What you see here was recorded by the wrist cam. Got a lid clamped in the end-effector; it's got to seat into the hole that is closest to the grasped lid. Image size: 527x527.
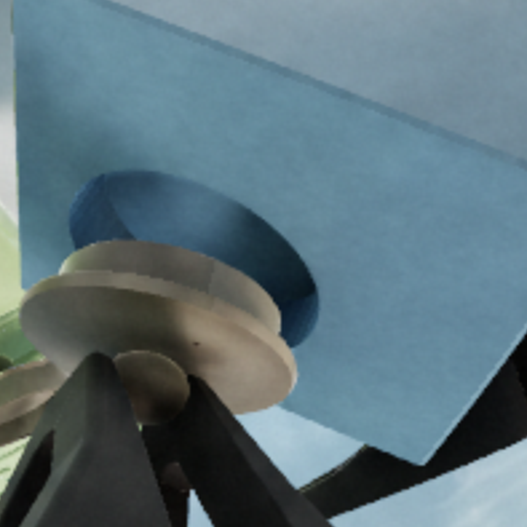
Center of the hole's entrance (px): [189, 270]
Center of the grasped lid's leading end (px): [170, 299]
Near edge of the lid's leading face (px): [200, 251]
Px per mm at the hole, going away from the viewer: 3.3
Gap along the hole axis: 7 mm
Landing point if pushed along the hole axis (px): [188, 268]
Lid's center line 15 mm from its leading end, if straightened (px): [127, 372]
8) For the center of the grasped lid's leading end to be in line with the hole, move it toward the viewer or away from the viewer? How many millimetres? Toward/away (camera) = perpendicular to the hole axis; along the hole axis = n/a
0 mm
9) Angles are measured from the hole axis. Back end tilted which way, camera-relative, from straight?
Away from the camera.
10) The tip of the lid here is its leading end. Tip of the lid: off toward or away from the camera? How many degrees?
Toward, 4°
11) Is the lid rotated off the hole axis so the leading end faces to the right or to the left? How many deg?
12° left
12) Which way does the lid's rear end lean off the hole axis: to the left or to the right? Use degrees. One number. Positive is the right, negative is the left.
12
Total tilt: 13°
